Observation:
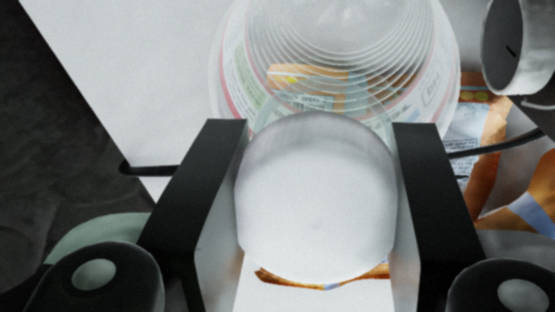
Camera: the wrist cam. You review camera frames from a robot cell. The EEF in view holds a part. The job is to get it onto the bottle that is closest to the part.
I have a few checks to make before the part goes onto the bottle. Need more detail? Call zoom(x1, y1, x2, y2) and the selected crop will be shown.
zoom(170, 0, 460, 290)
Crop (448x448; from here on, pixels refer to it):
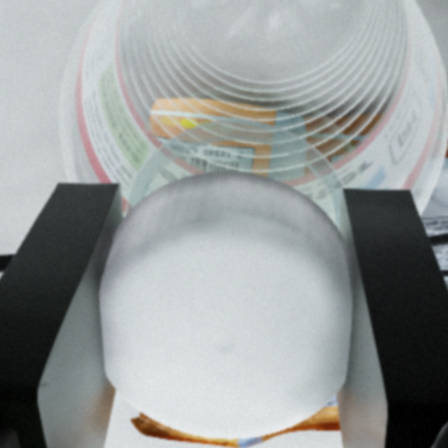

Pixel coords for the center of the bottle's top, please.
(236, 231)

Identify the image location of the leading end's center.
(226, 283)

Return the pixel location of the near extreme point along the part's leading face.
(240, 171)

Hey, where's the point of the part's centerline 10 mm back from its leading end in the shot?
(223, 337)

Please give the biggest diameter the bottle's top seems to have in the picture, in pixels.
229 px

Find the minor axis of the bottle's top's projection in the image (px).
200 px

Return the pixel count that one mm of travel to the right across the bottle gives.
8.2

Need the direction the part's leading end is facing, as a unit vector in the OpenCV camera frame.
[0.10, -0.49, 0.87]

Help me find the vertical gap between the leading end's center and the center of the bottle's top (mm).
11.7 mm

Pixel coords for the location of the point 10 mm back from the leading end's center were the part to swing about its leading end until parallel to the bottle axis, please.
(219, 336)

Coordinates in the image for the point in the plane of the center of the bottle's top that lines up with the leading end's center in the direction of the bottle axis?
(233, 233)

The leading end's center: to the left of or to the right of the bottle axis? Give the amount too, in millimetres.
Left, 0.4 mm

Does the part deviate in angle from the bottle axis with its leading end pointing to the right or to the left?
Left

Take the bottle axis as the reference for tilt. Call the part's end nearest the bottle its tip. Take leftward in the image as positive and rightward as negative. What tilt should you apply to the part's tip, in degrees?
-2°

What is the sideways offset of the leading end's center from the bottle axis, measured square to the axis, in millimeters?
0.5 mm
